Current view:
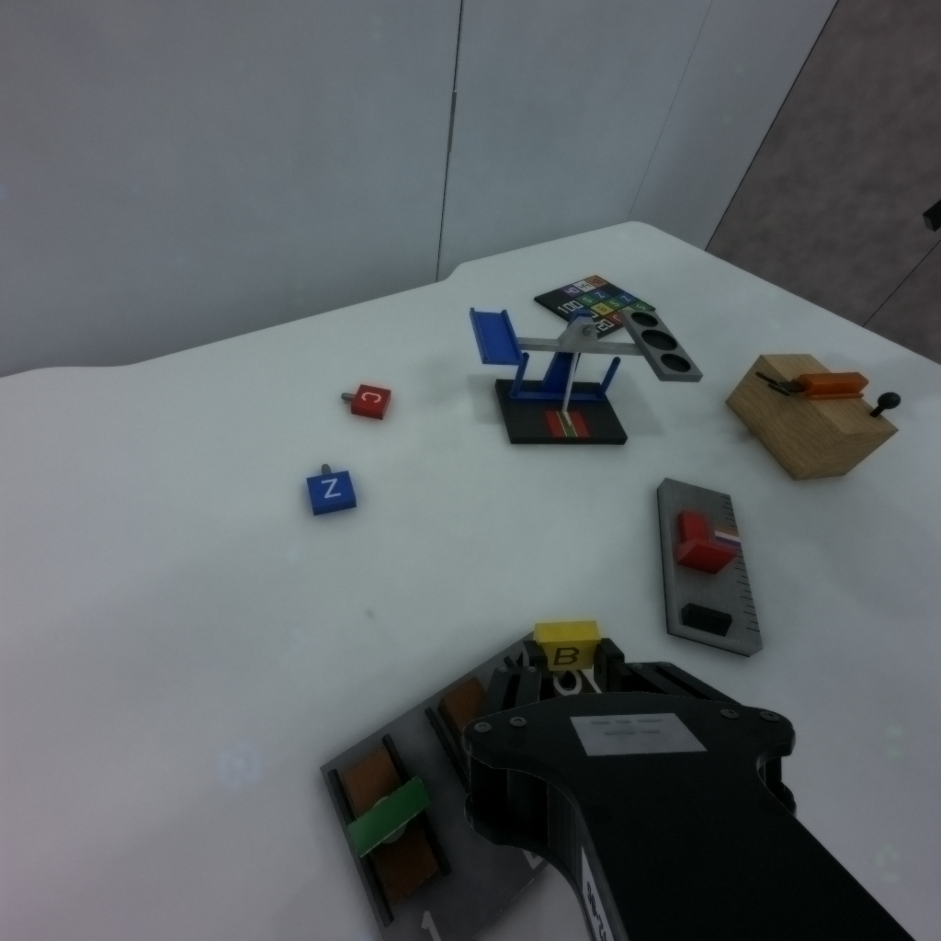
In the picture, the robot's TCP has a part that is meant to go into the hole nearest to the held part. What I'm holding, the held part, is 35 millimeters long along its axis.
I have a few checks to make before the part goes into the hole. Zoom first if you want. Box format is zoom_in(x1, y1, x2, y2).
zoom_in(510, 610, 610, 710)
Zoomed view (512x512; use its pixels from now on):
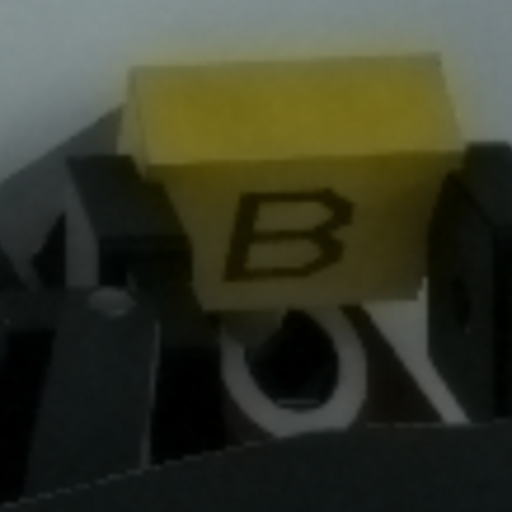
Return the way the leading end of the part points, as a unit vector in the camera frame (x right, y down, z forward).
[0.00, 0.79, 0.62]
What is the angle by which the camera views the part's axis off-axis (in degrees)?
29 deg
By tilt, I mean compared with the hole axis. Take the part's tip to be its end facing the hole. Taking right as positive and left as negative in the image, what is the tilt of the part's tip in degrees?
9°
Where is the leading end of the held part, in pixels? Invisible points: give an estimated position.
(245, 323)
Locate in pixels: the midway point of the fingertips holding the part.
(286, 254)
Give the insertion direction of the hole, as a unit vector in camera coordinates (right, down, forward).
[-0.15, 0.65, 0.74]
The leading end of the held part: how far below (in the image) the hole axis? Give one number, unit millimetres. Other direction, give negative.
-2
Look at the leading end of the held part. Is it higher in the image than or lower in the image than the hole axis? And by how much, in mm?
higher, 2 mm
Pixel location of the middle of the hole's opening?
(292, 359)
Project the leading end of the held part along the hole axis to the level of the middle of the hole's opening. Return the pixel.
(239, 330)
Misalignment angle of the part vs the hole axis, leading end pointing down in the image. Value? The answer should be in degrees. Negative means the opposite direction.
11
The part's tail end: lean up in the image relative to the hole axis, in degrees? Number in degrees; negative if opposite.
11
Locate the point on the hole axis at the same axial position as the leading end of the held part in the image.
(299, 352)
